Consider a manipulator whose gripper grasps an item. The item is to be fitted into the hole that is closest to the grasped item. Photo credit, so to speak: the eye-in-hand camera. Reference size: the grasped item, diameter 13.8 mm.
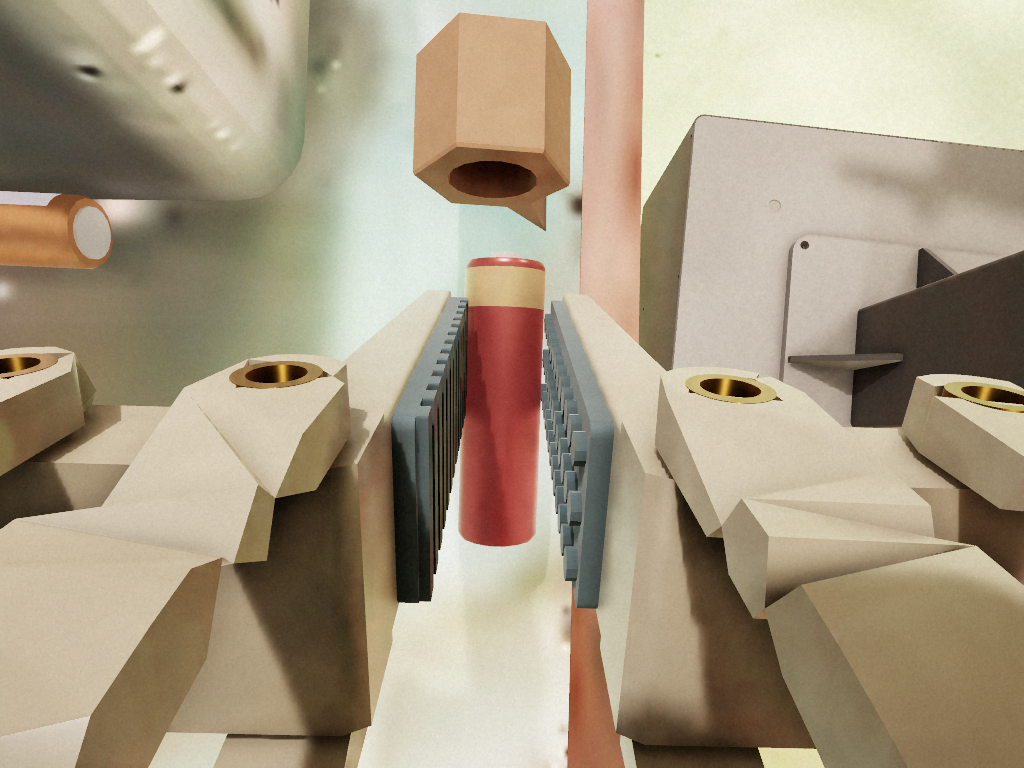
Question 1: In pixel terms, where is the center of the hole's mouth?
(492, 180)

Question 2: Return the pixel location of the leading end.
(506, 253)

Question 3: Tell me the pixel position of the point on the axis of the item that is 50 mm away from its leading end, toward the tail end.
(496, 537)

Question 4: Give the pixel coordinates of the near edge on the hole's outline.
(492, 160)

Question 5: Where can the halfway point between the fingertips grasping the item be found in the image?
(505, 356)

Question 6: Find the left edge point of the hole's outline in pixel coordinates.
(447, 179)

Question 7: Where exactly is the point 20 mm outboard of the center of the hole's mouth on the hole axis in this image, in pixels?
(490, 298)

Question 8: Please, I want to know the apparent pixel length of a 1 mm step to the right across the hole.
6.0

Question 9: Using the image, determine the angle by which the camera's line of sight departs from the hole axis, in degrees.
67 degrees

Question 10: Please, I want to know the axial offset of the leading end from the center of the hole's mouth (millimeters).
11 mm

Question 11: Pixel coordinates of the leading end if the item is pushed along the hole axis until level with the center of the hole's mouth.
(507, 193)

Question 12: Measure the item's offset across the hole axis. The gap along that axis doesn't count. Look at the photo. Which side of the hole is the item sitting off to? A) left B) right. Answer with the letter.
B

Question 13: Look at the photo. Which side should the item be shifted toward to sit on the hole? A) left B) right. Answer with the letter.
A

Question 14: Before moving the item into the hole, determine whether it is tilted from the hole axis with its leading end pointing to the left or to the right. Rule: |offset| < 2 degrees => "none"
none

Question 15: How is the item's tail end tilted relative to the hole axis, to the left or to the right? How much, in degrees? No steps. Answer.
Left, 1 degree

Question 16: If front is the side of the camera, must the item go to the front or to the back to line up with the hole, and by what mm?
To the front, 5 mm.

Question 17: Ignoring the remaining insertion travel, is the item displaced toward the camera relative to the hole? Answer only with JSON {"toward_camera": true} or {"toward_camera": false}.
{"toward_camera": false}

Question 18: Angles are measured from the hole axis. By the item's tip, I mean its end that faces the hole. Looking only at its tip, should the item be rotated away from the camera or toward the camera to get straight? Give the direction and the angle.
Away from the camera, 8°
